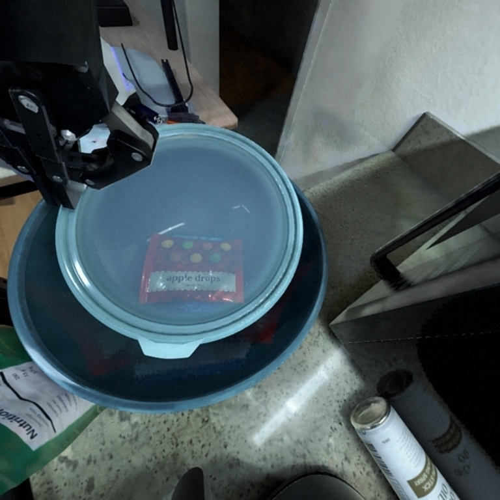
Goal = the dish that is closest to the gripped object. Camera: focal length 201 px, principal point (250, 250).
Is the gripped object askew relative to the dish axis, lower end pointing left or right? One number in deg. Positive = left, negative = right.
-3

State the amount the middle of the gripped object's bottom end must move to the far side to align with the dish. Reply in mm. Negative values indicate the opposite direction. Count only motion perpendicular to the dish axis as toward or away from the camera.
+0.2

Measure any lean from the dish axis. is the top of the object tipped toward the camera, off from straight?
yes

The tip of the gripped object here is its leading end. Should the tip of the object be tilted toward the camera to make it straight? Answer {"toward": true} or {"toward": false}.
{"toward": true}

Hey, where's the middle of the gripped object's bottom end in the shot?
(189, 224)

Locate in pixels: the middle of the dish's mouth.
(191, 232)

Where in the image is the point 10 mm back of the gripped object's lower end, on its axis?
(187, 220)

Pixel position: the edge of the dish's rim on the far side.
(171, 142)

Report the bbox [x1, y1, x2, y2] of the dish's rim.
[21, 142, 321, 401]

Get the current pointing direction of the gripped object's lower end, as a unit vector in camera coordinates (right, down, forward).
[-0.15, 0.28, 0.95]

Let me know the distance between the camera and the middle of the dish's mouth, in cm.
21.8 cm

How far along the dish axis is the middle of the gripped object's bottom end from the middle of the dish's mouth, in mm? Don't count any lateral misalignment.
15.0 mm

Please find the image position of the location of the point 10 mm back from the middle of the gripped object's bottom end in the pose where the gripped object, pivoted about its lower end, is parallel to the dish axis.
(188, 218)

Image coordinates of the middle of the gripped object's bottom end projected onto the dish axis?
(189, 224)

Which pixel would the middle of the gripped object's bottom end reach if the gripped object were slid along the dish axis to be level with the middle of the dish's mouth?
(191, 232)
